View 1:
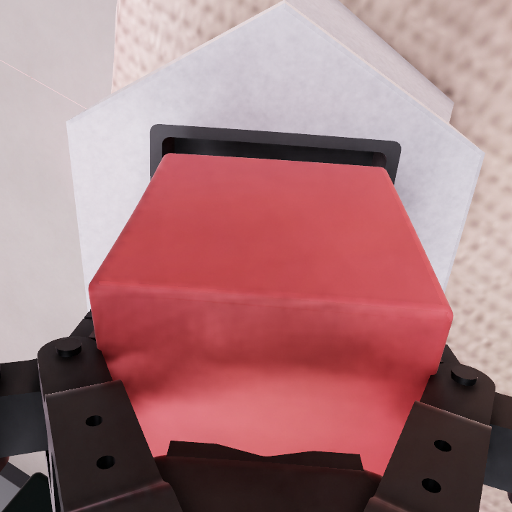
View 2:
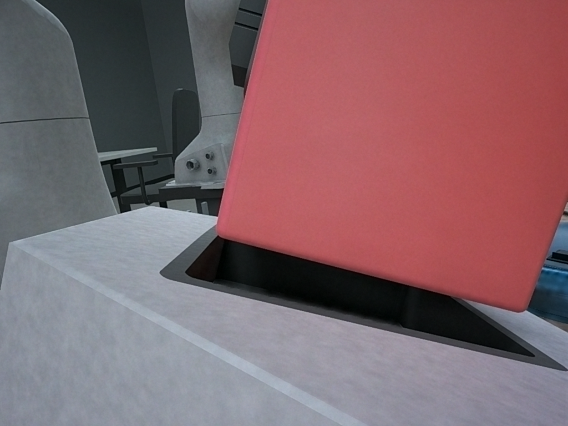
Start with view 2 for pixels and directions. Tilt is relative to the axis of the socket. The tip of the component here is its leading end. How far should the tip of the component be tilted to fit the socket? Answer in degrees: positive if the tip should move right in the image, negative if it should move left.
+2°
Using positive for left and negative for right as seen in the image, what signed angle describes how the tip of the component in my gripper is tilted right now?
2°
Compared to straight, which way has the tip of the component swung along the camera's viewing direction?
Away from the camera
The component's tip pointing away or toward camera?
away
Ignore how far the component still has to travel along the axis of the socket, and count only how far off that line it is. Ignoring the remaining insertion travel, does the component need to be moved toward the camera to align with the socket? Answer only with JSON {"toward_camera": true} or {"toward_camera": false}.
{"toward_camera": true}
